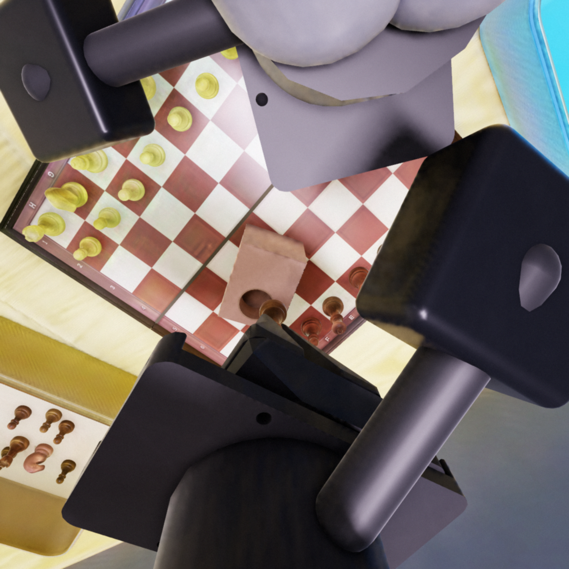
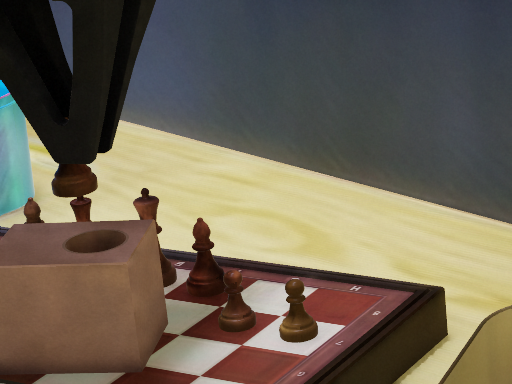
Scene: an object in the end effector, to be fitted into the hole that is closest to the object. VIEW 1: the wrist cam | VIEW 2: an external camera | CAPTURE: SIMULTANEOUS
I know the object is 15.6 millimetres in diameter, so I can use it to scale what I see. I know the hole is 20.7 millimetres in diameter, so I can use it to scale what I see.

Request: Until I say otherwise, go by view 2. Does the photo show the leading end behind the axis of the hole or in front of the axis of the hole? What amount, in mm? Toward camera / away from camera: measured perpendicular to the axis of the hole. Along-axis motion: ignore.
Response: behind, 10 mm

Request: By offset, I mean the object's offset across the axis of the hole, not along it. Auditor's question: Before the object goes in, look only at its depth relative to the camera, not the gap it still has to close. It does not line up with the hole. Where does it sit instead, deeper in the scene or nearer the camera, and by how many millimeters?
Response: Deeper in the scene, 10 mm

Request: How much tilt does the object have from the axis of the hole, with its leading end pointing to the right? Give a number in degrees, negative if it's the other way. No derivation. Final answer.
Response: 0

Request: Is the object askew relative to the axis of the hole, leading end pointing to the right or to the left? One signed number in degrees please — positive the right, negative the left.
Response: 0

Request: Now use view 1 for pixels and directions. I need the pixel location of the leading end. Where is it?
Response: [273, 311]

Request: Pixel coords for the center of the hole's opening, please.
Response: [256, 304]

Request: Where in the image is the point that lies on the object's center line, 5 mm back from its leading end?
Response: [273, 315]

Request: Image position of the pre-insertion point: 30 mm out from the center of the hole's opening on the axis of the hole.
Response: [253, 331]

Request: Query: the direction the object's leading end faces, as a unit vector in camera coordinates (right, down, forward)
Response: [-0.04, -0.42, 0.91]

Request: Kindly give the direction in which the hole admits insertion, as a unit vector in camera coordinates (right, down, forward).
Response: [-0.02, -0.42, 0.91]

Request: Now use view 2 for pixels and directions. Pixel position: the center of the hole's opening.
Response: [95, 241]

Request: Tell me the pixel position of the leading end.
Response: [75, 190]

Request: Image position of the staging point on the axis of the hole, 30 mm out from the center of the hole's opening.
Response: [83, 157]

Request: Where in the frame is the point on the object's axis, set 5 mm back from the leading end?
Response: [73, 176]

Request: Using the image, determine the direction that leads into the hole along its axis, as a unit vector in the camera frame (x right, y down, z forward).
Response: [0.10, 0.94, 0.33]

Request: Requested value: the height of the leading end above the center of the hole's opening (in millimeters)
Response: 15 mm

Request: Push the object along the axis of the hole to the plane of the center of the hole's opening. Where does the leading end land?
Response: [81, 232]

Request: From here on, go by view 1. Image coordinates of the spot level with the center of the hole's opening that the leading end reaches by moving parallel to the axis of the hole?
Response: [273, 298]

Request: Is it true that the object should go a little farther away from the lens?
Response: Yes

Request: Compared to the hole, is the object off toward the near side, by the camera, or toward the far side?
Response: Toward the near side, 5 mm.
